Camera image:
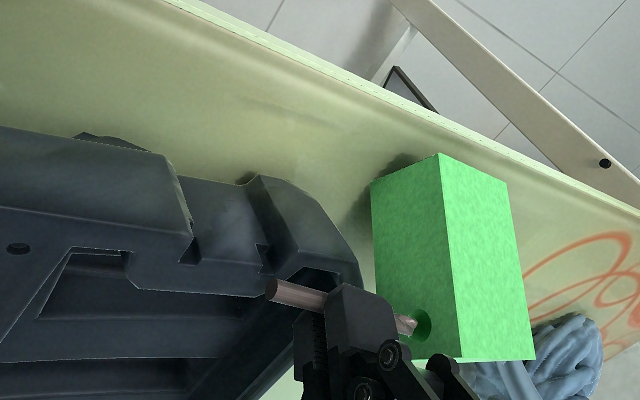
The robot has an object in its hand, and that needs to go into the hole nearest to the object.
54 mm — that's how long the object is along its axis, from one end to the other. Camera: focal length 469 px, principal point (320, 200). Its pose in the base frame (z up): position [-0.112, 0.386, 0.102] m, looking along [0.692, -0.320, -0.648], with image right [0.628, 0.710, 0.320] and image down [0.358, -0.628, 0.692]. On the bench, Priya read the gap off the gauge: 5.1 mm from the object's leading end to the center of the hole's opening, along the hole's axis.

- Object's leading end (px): (414, 327)
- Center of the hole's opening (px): (418, 325)
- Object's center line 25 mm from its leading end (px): (355, 311)
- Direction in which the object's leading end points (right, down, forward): [0.77, 0.33, 0.55]
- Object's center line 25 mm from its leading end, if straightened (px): (357, 322)
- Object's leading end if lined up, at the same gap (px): (407, 324)
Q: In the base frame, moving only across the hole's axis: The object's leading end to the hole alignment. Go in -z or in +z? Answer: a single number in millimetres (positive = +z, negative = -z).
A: -2.1
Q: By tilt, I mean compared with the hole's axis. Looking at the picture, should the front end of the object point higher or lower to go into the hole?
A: higher
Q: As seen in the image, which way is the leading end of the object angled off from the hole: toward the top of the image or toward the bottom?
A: bottom
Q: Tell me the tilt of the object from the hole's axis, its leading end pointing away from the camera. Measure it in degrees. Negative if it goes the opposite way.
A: -2
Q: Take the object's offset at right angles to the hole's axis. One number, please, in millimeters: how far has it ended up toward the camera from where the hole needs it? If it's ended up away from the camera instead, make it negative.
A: +2.8 mm
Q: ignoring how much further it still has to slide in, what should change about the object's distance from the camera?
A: make it farther
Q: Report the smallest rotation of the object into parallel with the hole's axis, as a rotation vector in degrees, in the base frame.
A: [-1, 7, 2]
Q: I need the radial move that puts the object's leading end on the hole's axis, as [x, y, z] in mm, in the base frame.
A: [0.4, -1.8, -2.1]
